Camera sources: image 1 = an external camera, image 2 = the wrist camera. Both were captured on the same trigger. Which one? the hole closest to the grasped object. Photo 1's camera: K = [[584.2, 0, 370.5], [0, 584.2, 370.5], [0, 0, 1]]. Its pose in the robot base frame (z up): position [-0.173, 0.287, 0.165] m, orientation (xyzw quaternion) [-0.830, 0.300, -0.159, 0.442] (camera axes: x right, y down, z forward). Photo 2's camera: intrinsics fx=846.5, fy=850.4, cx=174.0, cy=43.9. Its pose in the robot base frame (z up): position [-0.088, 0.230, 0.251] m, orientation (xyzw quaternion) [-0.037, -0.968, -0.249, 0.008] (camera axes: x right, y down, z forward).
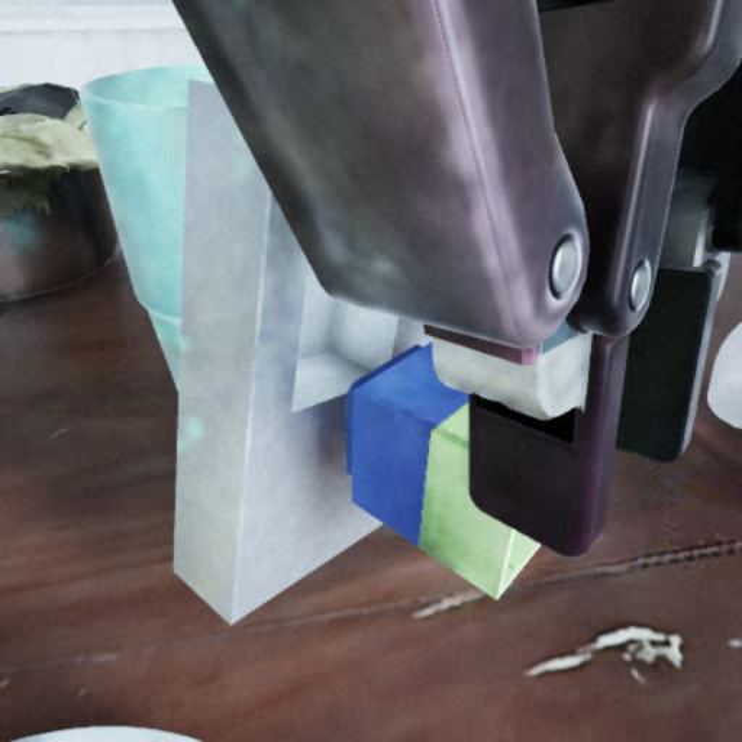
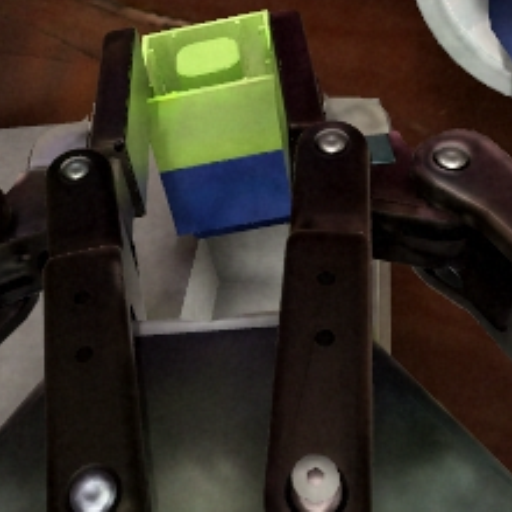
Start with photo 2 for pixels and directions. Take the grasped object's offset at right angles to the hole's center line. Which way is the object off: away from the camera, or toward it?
away
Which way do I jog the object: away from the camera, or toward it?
toward
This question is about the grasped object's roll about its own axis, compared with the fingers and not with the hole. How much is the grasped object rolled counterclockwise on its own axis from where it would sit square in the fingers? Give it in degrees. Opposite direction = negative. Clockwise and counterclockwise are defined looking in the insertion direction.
2
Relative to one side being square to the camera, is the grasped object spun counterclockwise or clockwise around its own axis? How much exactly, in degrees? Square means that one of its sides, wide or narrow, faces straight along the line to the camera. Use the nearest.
5° clockwise
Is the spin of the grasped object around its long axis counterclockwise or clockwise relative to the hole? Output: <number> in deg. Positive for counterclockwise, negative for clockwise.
12
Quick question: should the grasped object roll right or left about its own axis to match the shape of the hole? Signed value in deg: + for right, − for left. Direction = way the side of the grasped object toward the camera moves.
-12
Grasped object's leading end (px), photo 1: (383, 408)
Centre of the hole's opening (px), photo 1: (354, 326)
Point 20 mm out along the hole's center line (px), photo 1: (426, 357)
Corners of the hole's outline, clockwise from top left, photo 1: (309, 257), (411, 247), (387, 378), (291, 413)
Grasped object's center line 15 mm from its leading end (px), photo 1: (434, 436)
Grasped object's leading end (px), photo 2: (241, 197)
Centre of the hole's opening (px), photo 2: (257, 275)
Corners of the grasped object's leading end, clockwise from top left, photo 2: (189, 174), (286, 156), (299, 222), (191, 241)
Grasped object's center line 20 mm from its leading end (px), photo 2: (226, 133)
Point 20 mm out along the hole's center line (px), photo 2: (241, 212)
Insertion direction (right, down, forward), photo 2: [0.24, 0.85, 0.47]
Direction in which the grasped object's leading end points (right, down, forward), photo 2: [0.23, 0.86, 0.46]
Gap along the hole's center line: 9 mm
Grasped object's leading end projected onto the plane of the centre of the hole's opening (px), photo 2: (248, 222)
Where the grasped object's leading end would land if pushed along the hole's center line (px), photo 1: (355, 395)
